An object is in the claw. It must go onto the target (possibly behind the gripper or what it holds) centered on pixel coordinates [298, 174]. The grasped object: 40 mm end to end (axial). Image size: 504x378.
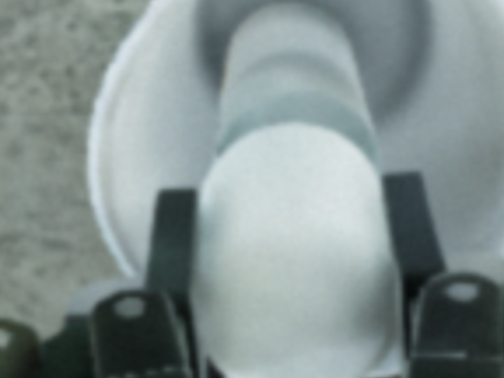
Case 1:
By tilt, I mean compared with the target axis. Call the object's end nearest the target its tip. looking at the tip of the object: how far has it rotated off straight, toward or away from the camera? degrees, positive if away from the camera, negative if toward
-3.3°
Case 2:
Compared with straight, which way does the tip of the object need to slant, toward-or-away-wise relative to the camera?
Away from the camera
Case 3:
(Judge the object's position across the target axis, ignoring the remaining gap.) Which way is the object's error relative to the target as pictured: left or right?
Left
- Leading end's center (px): x=291, y=206
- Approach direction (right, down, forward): [-0.04, -0.39, 0.92]
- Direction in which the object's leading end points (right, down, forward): [-0.04, -0.45, 0.89]
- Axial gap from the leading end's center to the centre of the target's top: 17.8 mm
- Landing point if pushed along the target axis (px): x=288, y=172
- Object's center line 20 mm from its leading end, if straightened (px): x=294, y=251
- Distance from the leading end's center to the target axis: 2.2 mm
